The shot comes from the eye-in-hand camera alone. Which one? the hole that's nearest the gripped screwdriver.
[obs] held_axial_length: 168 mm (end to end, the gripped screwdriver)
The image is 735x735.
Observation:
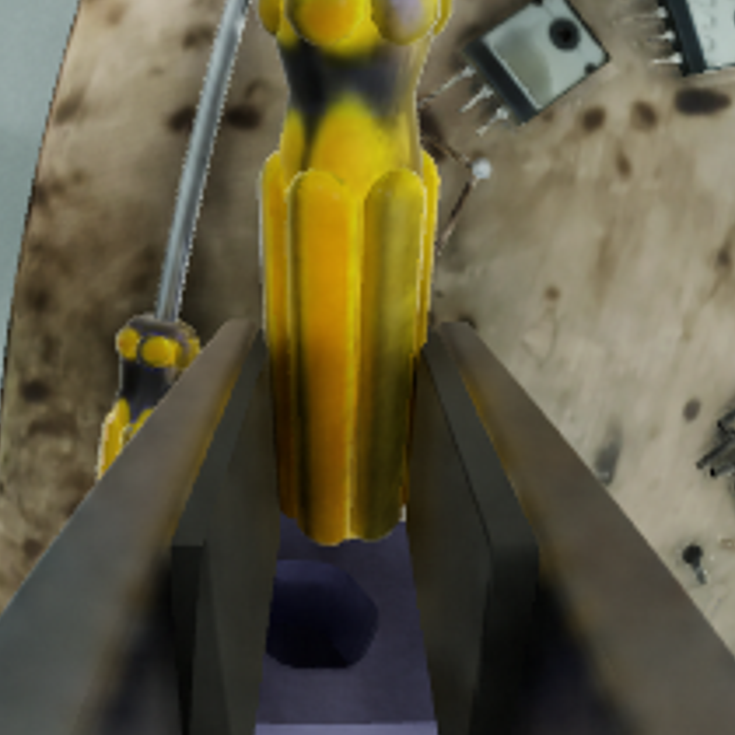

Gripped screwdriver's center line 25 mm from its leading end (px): [345, 355]
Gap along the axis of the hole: 10.8 mm
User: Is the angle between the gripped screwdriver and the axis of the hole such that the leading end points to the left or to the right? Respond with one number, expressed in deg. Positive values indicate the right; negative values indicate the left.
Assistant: +13
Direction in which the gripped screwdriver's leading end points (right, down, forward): [-0.04, 0.79, 0.61]
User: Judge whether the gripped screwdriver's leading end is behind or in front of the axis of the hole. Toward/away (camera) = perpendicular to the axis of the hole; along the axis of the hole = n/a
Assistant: Behind
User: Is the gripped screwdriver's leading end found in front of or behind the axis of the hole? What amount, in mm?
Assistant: 10.3 mm behind
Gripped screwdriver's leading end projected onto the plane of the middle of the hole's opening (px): [326, 560]
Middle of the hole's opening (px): [310, 611]
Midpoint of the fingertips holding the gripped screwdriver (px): [346, 432]
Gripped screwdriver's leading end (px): [343, 509]
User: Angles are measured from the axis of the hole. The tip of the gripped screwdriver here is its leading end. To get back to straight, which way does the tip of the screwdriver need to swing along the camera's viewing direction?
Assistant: Toward the camera
